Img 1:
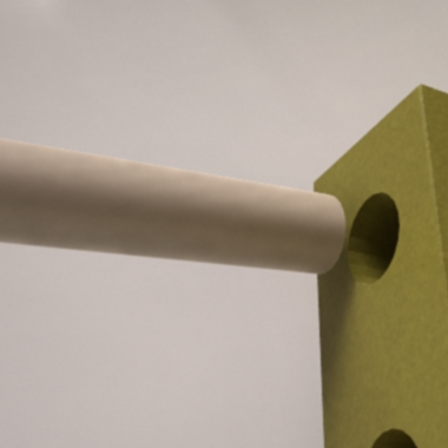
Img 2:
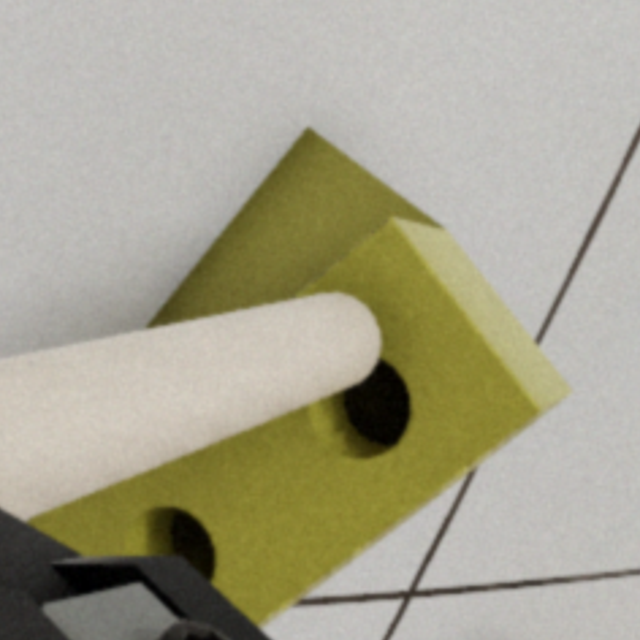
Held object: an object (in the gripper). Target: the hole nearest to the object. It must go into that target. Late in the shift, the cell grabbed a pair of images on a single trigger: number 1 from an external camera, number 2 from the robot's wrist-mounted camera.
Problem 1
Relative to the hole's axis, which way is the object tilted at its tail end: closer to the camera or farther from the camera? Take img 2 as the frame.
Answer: Farther

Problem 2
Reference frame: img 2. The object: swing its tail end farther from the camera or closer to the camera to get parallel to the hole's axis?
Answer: Closer

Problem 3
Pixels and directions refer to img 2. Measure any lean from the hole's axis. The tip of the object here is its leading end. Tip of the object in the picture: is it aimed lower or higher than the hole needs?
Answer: higher

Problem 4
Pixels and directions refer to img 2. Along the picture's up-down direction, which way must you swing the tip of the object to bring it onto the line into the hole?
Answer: Downward

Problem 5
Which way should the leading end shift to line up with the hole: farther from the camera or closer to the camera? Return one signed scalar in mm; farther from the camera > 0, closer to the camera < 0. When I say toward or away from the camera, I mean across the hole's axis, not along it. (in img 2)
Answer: -0.6

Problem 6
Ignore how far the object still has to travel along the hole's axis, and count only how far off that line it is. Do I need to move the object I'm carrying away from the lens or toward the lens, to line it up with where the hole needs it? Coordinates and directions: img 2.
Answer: I need to move it toward the lens.

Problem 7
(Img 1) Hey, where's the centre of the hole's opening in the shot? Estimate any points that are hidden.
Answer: (372, 238)

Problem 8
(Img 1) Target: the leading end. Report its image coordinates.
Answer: (323, 234)

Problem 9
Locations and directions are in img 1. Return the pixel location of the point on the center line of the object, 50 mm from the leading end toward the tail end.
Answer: (56, 198)

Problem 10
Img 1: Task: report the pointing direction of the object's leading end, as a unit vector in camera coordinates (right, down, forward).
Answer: [0.79, 0.14, 0.59]

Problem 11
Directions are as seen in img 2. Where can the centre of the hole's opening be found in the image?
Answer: (358, 406)

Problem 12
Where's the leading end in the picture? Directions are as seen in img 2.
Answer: (334, 340)

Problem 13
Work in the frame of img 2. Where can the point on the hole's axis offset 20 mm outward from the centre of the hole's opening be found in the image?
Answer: (321, 416)

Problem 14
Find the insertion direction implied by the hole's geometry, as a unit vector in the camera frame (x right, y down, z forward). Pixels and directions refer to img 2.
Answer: [0.21, 0.07, 0.98]

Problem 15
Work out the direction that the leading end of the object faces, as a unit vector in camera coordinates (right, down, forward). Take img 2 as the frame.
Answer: [0.26, -0.02, 0.96]

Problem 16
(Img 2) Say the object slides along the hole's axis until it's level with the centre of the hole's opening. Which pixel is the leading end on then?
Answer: (343, 339)

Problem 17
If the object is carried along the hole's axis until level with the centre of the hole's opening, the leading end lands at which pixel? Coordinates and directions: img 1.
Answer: (342, 238)
